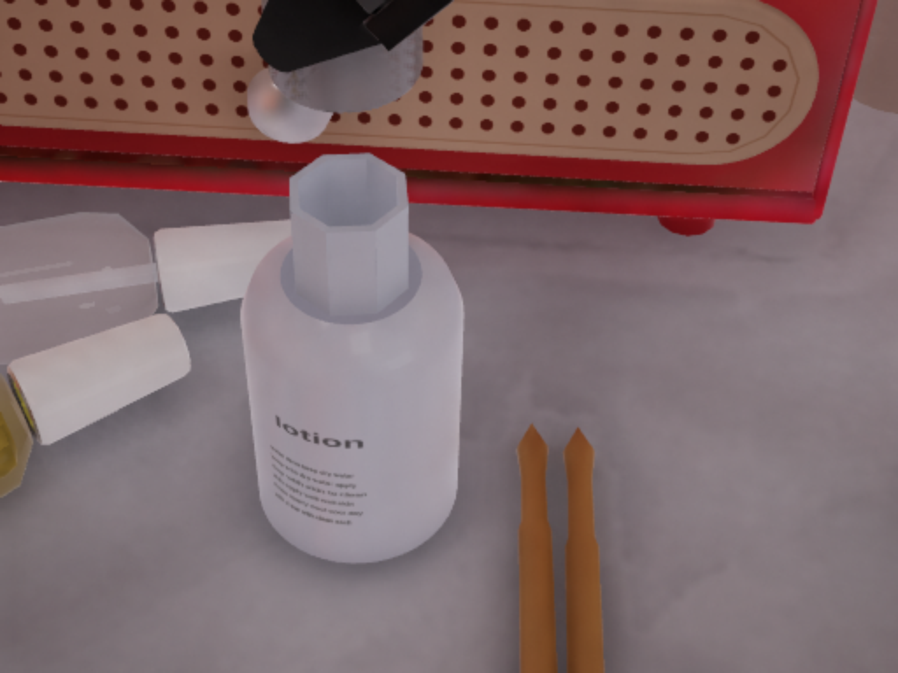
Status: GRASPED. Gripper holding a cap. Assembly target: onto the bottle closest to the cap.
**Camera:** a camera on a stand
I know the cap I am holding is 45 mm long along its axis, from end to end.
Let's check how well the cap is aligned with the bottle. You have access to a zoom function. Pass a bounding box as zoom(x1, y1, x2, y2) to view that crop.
zoom(180, 0, 520, 340)
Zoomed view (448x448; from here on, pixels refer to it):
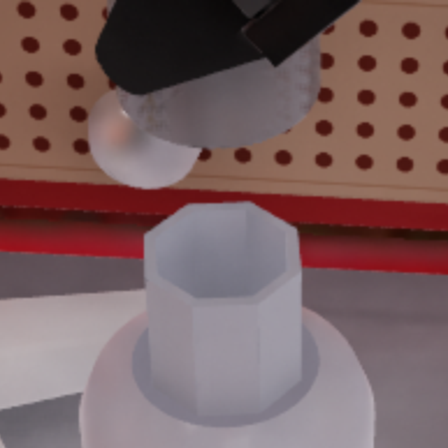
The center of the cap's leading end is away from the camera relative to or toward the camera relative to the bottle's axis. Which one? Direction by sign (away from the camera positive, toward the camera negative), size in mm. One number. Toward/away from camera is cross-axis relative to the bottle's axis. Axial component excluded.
15.3
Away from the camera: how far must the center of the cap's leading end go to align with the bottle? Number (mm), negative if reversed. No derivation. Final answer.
-15.3
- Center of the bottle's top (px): [222, 252]
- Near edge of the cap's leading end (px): [221, 153]
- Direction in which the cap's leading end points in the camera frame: [0.00, 0.69, 0.73]
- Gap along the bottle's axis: 13.2 mm
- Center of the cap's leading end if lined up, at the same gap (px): [219, 168]
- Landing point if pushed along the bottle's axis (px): [221, 173]
